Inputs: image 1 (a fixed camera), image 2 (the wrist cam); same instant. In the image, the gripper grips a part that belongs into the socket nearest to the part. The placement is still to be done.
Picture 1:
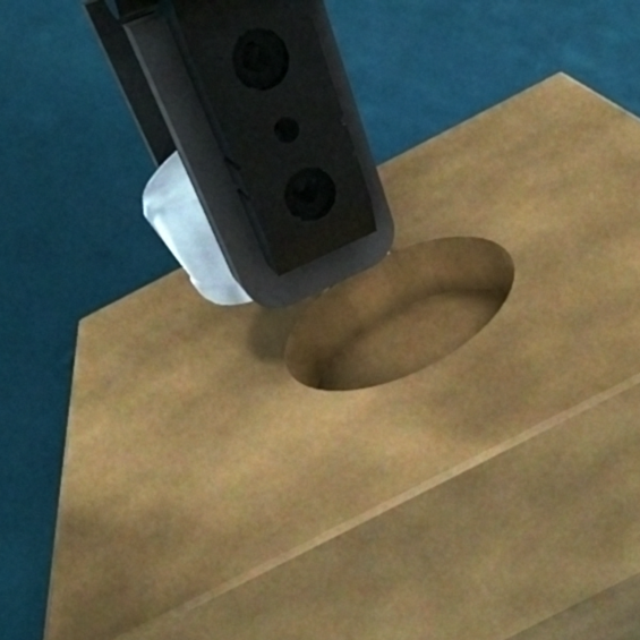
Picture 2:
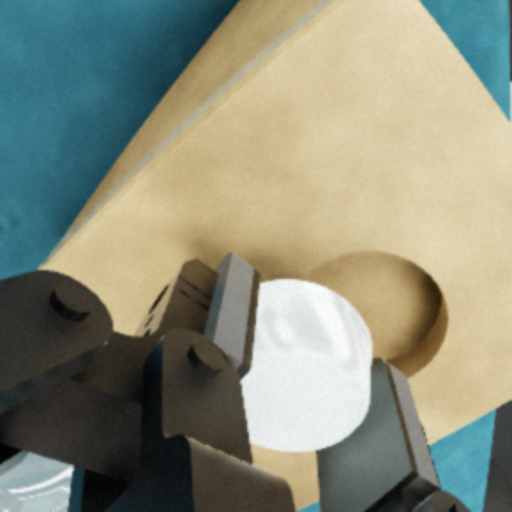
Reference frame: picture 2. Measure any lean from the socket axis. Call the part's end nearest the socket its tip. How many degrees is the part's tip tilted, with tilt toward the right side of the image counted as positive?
4°
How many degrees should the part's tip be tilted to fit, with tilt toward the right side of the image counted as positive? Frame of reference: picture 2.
-4°
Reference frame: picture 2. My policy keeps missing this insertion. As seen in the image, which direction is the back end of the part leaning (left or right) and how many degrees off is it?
Left, 4 degrees
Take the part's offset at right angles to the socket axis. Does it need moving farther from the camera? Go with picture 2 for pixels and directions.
Yes.
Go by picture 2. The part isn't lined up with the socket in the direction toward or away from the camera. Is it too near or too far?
Too near
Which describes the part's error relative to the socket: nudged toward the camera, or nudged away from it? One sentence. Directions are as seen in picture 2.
It's nudged toward the camera.
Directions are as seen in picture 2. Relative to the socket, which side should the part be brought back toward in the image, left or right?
Right
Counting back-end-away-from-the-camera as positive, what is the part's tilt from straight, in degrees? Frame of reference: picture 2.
3 degrees
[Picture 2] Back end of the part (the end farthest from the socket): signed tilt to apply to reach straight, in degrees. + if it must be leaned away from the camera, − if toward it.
-3°
